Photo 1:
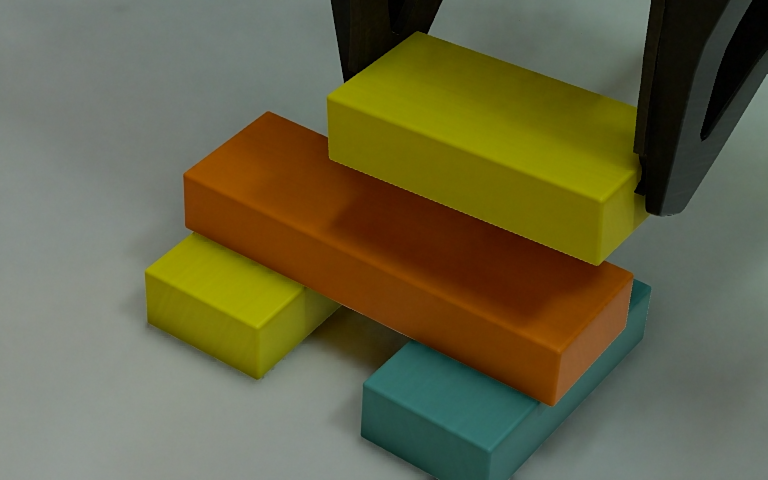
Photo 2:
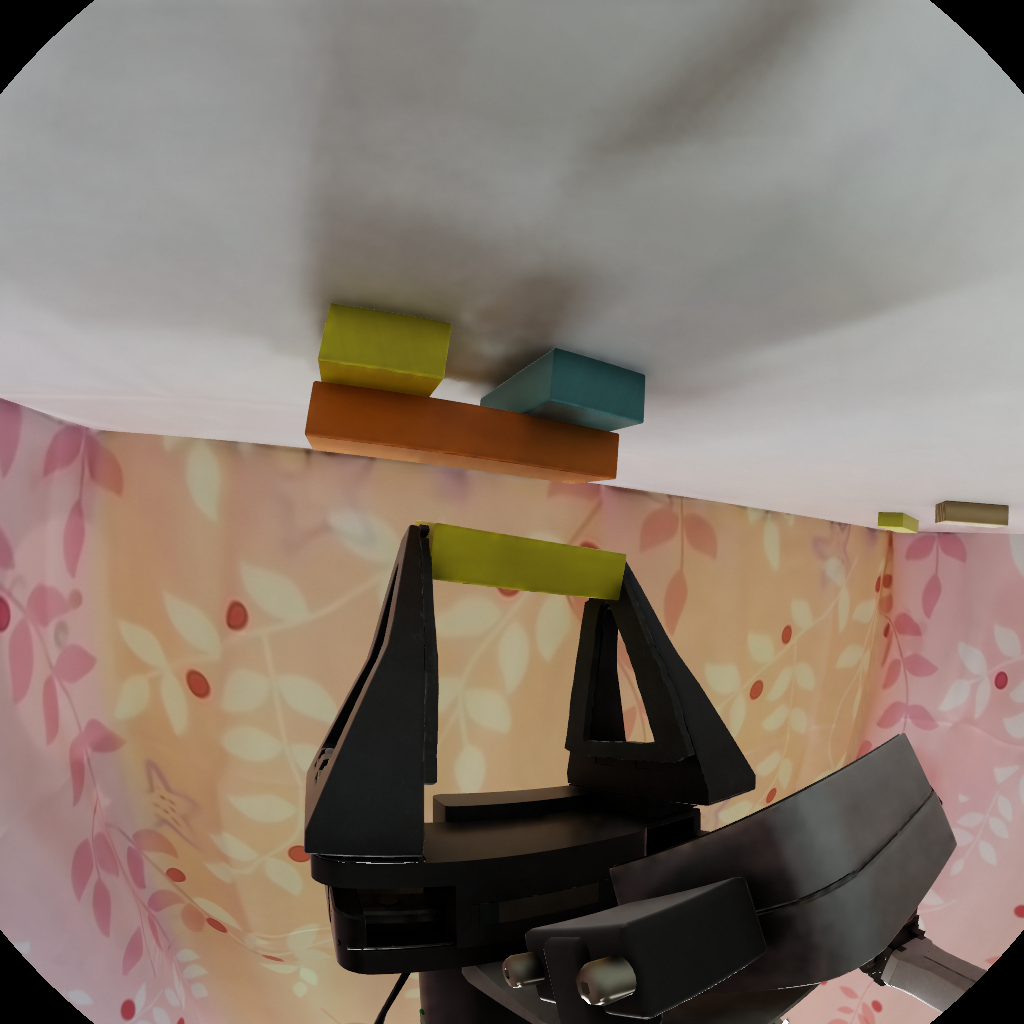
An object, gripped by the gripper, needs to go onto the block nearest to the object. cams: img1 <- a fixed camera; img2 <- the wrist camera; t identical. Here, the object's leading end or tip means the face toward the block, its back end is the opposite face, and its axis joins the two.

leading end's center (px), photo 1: [501, 174]
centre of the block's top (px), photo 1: [402, 221]
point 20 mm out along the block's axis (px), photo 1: [407, 139]
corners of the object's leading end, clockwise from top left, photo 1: [327, 160], [417, 91], [679, 188], [597, 268]
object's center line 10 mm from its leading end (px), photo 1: [502, 128]
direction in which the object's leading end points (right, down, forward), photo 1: [0.02, 0.80, 0.60]
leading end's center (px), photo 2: [520, 537]
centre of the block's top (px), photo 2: [461, 462]
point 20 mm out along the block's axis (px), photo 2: [454, 531]
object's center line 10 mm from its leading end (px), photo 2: [514, 569]
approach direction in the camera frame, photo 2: [0.10, -0.99, 0.03]
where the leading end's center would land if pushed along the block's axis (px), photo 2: [526, 471]
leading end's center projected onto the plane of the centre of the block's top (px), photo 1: [493, 256]
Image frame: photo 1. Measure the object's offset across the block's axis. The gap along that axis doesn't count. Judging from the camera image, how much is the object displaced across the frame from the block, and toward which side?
18 mm toward the right
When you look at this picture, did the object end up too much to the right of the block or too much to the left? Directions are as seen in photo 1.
right
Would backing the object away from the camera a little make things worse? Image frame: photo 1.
No
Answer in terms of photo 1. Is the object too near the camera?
Yes
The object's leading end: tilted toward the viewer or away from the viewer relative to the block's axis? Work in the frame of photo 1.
toward
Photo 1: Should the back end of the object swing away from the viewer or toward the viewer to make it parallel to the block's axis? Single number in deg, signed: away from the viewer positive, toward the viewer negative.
-2
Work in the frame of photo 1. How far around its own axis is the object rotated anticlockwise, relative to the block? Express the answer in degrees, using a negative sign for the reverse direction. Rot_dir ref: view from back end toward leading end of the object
-1
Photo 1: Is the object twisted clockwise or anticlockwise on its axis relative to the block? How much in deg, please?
clockwise, 1°
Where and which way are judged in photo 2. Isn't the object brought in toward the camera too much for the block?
No
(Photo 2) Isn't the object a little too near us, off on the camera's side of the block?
No
